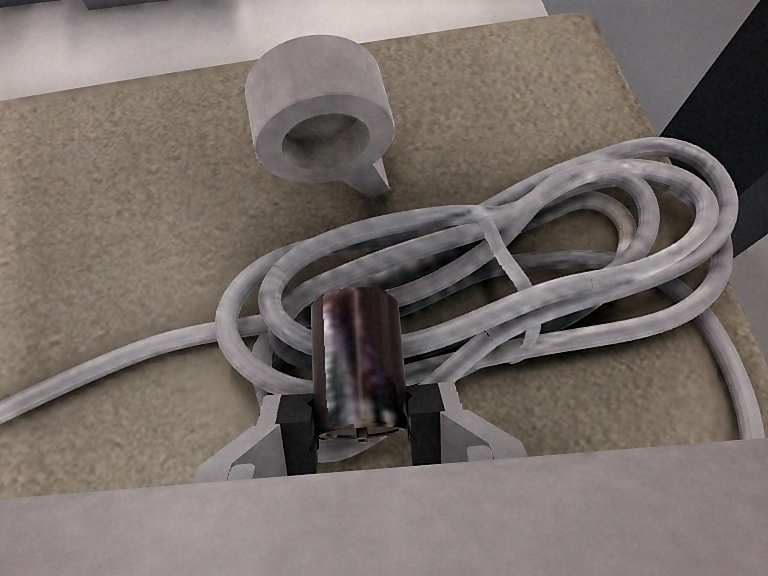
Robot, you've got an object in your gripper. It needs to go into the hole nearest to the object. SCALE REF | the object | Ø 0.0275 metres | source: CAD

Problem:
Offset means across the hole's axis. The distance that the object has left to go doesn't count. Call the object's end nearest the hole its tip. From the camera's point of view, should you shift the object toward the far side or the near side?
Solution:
The near side
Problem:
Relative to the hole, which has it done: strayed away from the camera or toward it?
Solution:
away
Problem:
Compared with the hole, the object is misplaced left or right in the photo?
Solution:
Left
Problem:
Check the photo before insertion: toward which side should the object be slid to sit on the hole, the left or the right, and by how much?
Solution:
The right, 2.0 mm
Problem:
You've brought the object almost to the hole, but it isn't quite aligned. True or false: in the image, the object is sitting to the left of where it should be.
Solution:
True
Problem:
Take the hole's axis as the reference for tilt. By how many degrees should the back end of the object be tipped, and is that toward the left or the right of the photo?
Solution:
8°, toward the right.
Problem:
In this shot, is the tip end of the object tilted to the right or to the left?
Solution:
It's tilted to the right.
